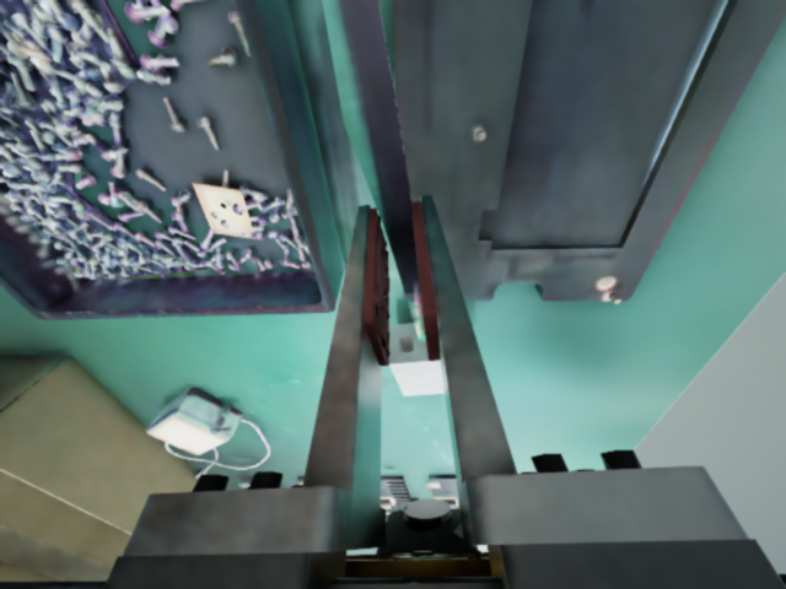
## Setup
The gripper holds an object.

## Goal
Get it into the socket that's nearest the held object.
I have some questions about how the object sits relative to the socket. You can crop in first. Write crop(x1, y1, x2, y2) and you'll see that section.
crop(360, 270, 490, 400)
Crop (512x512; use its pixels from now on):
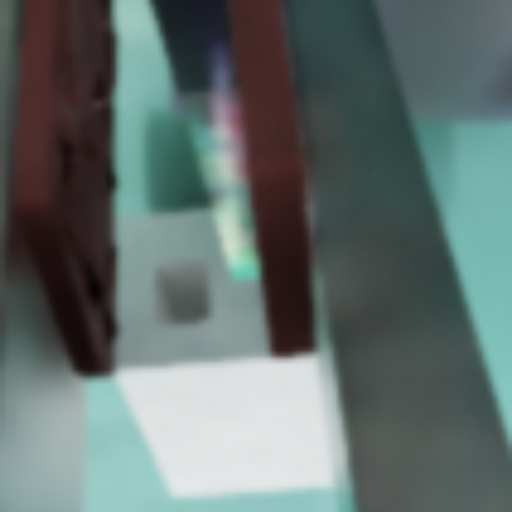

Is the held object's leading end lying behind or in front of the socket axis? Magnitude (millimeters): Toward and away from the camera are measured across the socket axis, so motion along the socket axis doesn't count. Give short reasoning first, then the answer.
Leading end at (244, 250), socket at (182, 292)
Gap along the axis ≈ 15.1 mm
Pushed straight in, it lands at (255, 304)
Its miss has a component of 30.1 px toward the viewer
Scale that way ≈ 6.64 px/mm
Offset = 30.1 / 6.64 = 4.5 mm
Answer: in front, 4.5 mm

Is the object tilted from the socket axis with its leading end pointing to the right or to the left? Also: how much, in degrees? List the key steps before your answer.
Leading end at (244, 250)
30 mm back along its center line: (215, 107)
If it were straight, that would be at (215, 110)
The difference has a component of 1.3 px to the right
At about 9.64 px/mm, that's 1.3 / 9.64 = 0.1 mm
Its rear end leans asin(0.1 / 30) = 0° that way
Answer: 0 degrees

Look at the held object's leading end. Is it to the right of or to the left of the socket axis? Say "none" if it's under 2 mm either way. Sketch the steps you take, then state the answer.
Leading end at (244, 250), socket at (182, 292)
Gap along the axis ≈ 15.1 mm
Pushed straight in, it lands at (255, 304)
Its miss has a component of 67.9 px to the right
Scale that way ≈ 7.34 px/mm
Offset = 67.9 / 7.34 = 9.3 mm
Answer: right
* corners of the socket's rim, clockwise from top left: (154, 264), (207, 258), (211, 322), (156, 327)
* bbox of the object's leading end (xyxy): [229, 221, 259, 281]
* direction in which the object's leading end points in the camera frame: [0.18, 0.60, 0.78]
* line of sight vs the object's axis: 30 degrees
